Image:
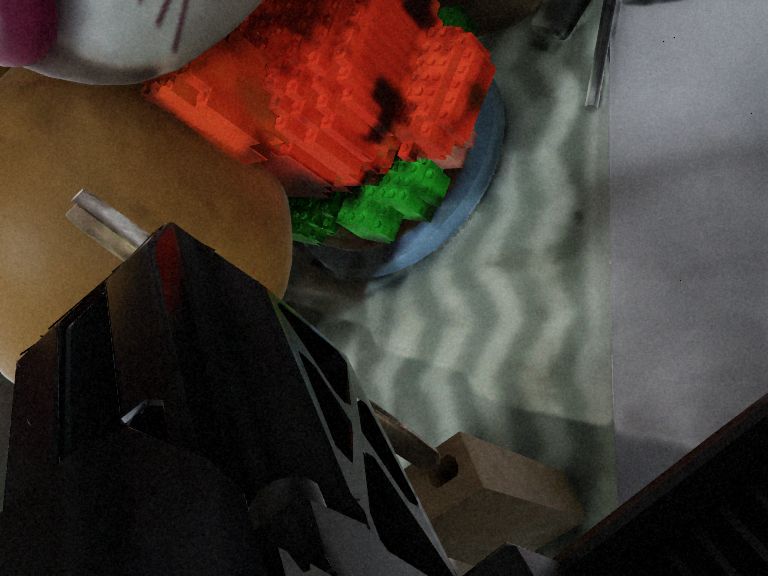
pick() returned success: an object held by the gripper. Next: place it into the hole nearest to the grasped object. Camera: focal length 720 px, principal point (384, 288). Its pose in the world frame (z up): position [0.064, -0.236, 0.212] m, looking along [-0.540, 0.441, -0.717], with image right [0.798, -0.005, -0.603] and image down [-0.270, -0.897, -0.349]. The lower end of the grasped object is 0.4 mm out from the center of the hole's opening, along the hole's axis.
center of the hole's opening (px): (443, 471)
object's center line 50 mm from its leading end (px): (271, 344)
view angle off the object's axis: 45.4°
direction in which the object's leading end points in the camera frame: [0.63, 0.56, 0.54]
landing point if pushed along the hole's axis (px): (436, 465)
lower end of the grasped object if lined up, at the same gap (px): (441, 470)
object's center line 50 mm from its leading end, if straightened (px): (269, 412)

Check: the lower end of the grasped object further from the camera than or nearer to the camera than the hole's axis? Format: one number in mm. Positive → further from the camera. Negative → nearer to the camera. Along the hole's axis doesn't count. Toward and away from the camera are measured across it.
2

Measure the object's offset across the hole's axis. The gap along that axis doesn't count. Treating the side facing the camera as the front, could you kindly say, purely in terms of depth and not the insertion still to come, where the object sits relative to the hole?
Behind it

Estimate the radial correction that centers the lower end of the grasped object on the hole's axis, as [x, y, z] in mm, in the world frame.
[1.5, -1.5, 0.0]

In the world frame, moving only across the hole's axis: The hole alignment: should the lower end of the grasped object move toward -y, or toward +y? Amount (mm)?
-y, 2 mm

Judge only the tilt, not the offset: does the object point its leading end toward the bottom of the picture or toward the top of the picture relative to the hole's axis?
down

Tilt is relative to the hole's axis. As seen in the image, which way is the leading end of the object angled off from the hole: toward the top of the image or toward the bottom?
bottom

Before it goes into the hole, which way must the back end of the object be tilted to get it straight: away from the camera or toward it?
The back end must be tilted 8.9° toward the camera.

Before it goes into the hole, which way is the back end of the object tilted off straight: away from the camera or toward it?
The back end is tilted 8.9° away from the camera.

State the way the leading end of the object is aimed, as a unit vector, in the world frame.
[0.06, -0.27, -0.96]

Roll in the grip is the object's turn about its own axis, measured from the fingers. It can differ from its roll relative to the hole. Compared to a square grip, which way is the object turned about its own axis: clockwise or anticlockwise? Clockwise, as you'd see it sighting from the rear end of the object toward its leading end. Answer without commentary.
clockwise

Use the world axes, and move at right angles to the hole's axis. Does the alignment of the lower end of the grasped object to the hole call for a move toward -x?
no

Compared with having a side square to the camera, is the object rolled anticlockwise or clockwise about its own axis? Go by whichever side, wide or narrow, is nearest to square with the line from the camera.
clockwise
